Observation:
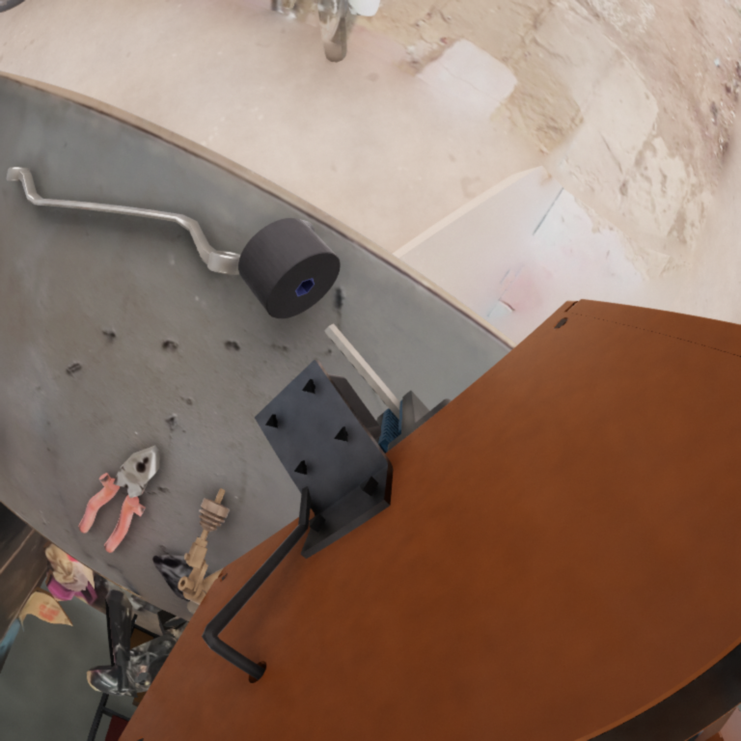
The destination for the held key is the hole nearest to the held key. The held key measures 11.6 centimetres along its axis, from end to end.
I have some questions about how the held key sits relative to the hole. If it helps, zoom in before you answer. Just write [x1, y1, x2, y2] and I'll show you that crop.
[240, 270, 380, 410]
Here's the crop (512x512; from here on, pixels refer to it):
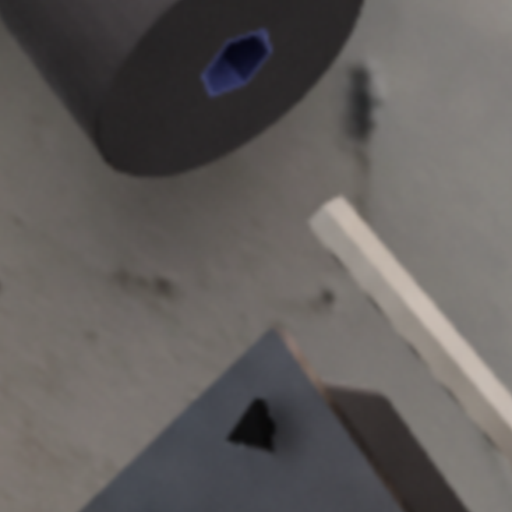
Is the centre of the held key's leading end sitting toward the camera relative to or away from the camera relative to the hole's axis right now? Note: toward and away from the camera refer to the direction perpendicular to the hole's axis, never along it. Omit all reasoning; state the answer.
Away
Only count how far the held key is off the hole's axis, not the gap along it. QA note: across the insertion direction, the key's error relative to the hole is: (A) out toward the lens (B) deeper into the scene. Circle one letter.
B
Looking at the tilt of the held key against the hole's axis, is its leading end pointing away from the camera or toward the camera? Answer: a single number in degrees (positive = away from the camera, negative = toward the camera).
-9
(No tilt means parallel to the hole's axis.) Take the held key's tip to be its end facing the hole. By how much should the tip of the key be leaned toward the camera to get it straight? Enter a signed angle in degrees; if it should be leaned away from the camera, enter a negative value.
-9°
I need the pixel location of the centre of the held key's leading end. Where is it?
[324, 211]
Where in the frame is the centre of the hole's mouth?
[237, 63]
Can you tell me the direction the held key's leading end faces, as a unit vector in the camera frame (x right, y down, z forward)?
[-0.65, -0.76, 0.06]
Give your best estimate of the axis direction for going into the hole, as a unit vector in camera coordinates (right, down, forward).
[-0.63, -0.75, 0.22]
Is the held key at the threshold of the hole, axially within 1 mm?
No
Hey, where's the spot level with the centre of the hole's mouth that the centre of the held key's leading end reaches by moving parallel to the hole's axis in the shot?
[222, 89]
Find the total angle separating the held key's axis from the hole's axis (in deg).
9 deg
